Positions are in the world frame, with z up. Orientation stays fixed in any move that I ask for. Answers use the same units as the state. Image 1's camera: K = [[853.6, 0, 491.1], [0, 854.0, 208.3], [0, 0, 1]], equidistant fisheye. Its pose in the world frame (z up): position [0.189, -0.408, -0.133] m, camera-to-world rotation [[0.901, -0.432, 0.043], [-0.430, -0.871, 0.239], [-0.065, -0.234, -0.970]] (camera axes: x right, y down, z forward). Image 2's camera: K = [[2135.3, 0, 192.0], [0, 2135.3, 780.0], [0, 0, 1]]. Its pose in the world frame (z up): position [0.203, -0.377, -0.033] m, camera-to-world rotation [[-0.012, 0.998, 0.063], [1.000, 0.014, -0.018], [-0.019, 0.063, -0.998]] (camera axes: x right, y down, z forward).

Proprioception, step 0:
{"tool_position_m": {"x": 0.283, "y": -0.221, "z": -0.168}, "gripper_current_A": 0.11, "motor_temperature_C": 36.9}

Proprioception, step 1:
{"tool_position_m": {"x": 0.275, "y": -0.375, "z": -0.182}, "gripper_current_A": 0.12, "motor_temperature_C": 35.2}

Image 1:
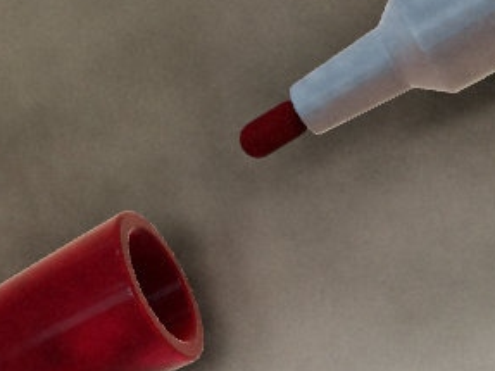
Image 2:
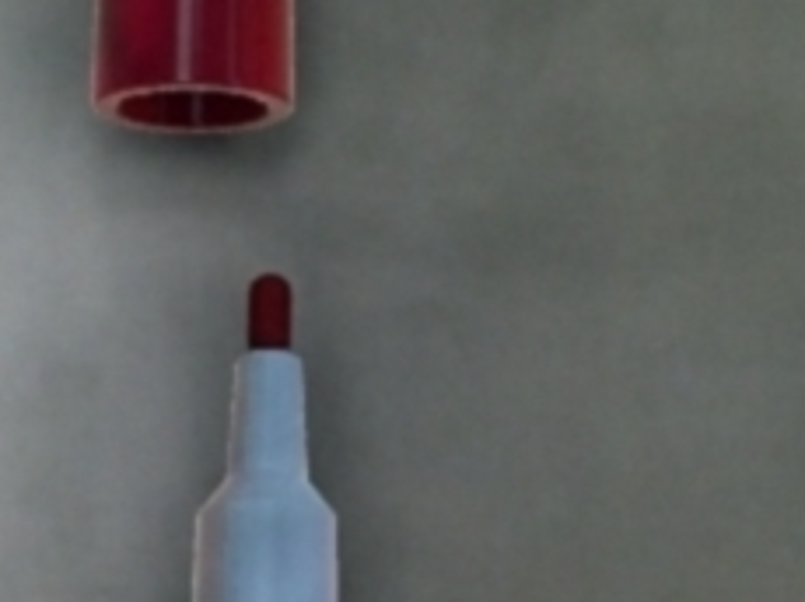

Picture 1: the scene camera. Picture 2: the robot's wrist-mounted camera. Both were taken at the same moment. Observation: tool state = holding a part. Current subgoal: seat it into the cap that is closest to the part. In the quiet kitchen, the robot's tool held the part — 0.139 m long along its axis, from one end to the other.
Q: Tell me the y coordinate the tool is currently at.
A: -0.375

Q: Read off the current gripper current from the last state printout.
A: 0.12 A

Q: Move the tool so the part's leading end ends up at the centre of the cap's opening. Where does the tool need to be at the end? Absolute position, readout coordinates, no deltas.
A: {"x": 0.261, "y": -0.382, "z": -0.188}

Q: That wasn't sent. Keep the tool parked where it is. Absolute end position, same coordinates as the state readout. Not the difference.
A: {"x": 0.275, "y": -0.375, "z": -0.182}
